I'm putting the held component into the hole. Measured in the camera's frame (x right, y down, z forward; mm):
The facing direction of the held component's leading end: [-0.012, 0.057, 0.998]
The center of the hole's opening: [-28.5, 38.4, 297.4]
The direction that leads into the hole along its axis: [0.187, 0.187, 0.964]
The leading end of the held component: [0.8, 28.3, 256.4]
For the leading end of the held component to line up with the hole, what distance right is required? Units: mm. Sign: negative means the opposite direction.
-36.7
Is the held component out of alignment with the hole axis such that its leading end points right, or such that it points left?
left
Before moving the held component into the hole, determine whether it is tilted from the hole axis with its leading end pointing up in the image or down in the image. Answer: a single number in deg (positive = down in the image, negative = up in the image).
-7.7
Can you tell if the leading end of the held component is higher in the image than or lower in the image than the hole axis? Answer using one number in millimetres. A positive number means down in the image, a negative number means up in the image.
-2.2
